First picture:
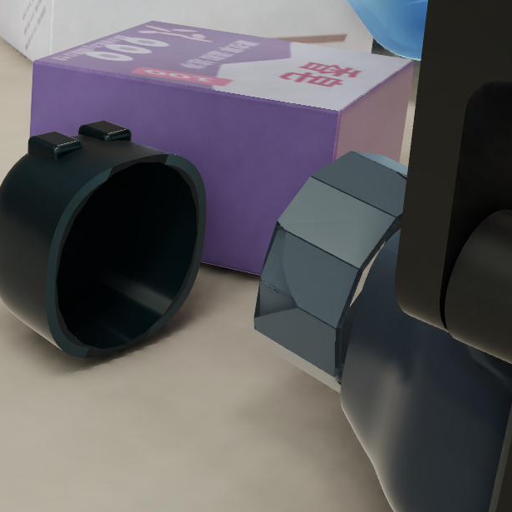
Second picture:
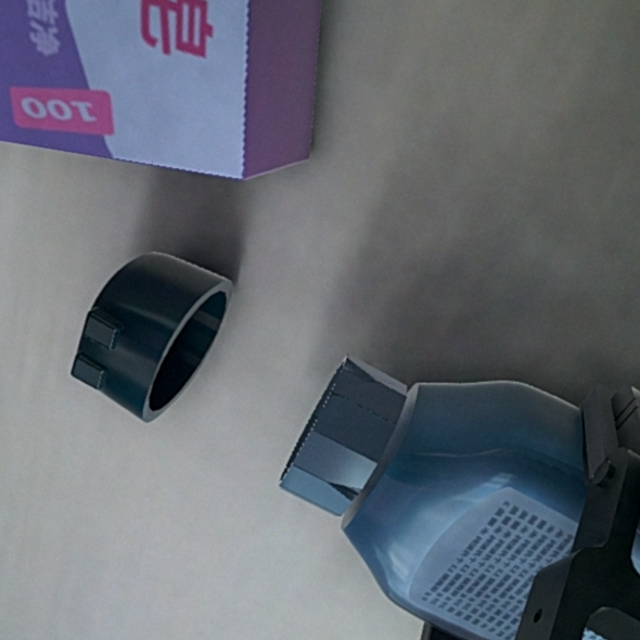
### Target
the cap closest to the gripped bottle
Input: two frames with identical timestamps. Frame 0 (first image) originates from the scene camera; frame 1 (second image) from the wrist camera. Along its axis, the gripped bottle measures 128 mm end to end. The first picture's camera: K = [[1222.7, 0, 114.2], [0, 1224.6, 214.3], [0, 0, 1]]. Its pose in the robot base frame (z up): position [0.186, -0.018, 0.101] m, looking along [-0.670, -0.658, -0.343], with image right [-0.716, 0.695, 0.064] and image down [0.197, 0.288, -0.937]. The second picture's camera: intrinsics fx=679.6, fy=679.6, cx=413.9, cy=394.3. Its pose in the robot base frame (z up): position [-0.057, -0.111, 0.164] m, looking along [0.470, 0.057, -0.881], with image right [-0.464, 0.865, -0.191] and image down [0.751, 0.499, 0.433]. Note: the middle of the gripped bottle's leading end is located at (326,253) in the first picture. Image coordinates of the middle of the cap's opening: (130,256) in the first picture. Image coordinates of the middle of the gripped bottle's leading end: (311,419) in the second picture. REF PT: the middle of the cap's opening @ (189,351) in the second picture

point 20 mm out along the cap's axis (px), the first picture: (215,295)
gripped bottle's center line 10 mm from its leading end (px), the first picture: (377,280)
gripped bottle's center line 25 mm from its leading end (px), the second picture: (403,468)
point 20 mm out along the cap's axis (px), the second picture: (260,390)
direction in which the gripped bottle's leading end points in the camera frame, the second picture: [-0.86, -0.48, -0.16]
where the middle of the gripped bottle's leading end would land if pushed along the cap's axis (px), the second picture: (176,344)
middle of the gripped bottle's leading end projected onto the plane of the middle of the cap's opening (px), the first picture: (165,189)

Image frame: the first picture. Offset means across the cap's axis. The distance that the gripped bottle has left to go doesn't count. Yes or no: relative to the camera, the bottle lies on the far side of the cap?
Yes

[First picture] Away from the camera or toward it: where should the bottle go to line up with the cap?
Toward it

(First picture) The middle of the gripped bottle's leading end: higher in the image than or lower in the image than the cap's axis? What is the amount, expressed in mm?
13.2 mm higher

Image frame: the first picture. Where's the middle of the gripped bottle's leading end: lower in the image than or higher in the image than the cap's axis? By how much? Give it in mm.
13.2 mm higher

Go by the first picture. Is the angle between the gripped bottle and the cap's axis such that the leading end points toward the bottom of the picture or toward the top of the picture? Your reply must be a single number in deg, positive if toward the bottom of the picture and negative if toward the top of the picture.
-5

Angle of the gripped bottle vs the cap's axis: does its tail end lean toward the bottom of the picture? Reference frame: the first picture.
yes

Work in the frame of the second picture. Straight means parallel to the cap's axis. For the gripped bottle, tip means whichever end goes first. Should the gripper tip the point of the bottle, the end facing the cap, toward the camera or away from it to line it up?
Away from it
